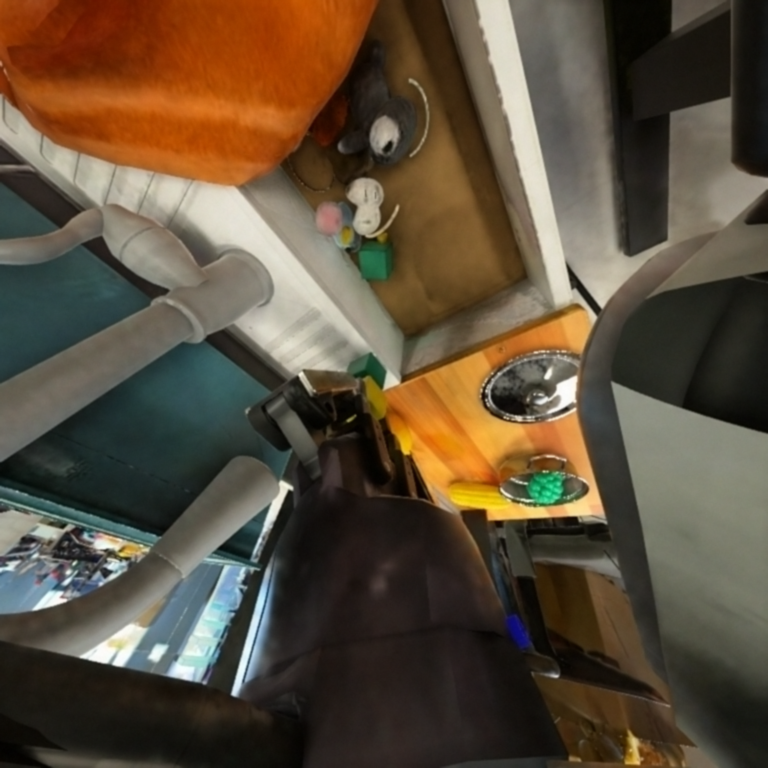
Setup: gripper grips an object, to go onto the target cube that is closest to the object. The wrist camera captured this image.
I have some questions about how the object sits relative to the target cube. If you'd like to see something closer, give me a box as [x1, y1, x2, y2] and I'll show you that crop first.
[310, 330, 410, 430]
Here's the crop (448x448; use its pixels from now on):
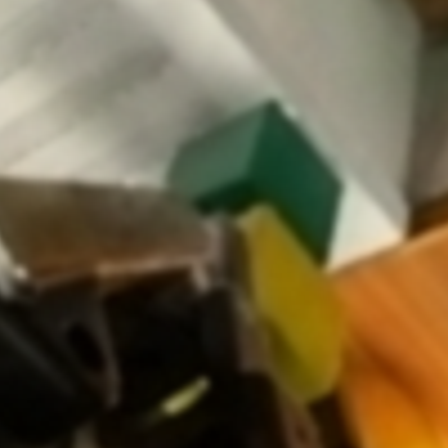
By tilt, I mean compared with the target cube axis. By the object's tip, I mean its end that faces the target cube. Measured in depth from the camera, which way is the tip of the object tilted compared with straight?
Away from the camera
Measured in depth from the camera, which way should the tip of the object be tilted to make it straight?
Toward the camera
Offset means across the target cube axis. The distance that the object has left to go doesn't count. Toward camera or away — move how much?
3 mm away from the camera.
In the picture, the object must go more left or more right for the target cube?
More left
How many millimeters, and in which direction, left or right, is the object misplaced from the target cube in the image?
5 mm, right
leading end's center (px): (249, 285)
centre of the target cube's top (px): (235, 250)
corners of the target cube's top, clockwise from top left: (139, 226), (247, 178), (330, 274), (224, 313)
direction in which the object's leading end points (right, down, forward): [0.08, -0.52, 0.85]
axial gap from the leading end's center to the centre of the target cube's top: 11 mm
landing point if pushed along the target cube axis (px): (260, 248)
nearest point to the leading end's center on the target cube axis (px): (223, 286)
